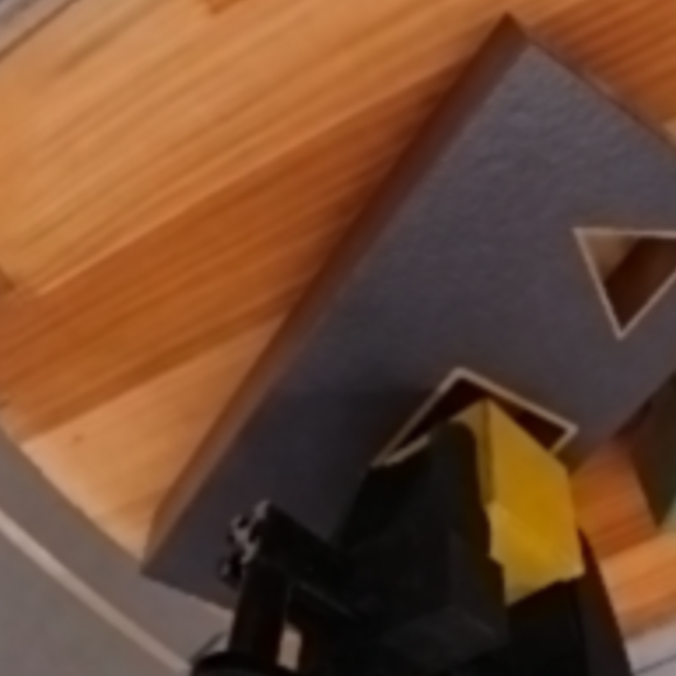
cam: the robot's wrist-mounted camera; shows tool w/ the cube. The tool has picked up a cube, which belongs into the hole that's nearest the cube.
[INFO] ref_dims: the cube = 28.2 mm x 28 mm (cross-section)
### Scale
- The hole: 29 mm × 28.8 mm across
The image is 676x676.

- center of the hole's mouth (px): (474, 449)
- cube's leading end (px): (475, 464)
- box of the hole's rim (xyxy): [379, 375, 569, 511]
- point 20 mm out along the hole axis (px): (486, 518)
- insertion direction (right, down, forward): [-0.11, -0.45, 0.88]
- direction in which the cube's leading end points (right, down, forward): [-0.03, -0.46, 0.89]
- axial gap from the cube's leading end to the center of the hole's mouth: 1.5 mm
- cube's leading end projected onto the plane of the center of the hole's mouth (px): (475, 459)

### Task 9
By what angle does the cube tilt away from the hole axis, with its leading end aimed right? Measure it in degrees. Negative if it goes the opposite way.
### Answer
+5

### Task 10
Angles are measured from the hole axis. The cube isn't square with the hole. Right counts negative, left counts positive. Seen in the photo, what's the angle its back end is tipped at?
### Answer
5°

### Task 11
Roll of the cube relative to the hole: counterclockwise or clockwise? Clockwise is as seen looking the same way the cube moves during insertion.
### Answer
clockwise

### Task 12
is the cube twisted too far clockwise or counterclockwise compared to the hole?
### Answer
clockwise

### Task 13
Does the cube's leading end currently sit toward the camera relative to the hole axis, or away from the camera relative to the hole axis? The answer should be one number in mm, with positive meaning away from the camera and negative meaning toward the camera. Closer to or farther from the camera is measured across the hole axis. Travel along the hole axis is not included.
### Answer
+3.1
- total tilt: 5°
